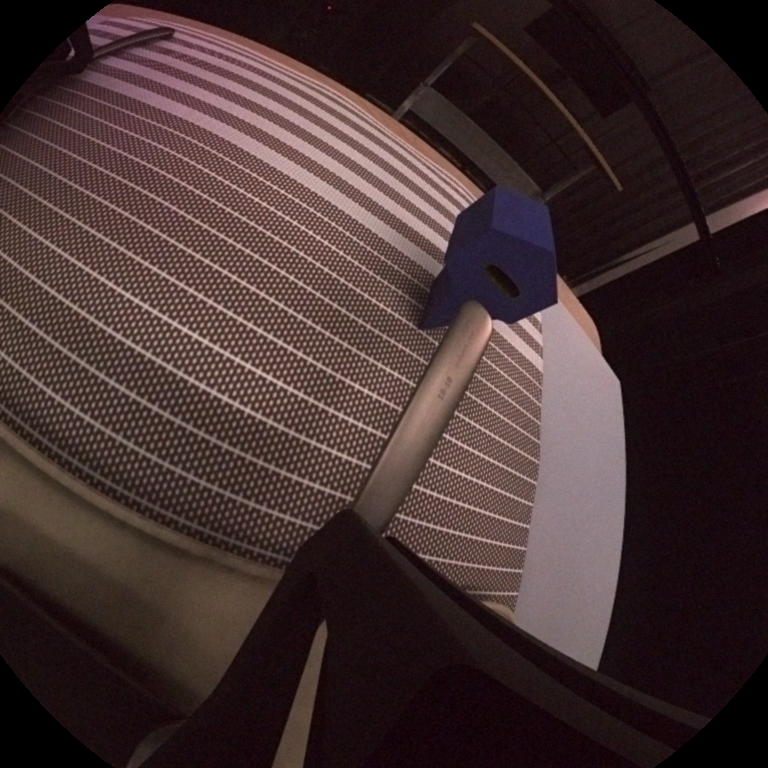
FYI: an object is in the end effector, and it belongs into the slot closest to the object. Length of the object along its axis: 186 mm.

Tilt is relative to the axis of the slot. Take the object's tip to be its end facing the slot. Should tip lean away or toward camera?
toward
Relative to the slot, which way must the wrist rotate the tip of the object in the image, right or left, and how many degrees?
Left, 11.1 degrees
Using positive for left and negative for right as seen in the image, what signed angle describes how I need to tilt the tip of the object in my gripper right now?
11.1°
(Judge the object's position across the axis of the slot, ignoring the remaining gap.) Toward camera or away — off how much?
2.5 mm toward the camera.
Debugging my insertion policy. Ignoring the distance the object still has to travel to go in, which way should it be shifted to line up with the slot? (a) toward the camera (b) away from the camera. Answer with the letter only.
b
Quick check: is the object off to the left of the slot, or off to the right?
It's off to the left.
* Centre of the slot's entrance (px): (503, 281)
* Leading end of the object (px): (483, 308)
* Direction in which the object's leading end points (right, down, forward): [0.49, -0.72, 0.48]
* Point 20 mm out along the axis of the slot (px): (498, 321)
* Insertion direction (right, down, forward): [0.31, -0.82, 0.48]
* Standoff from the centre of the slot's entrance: 17.8 mm
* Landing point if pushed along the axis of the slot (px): (488, 273)
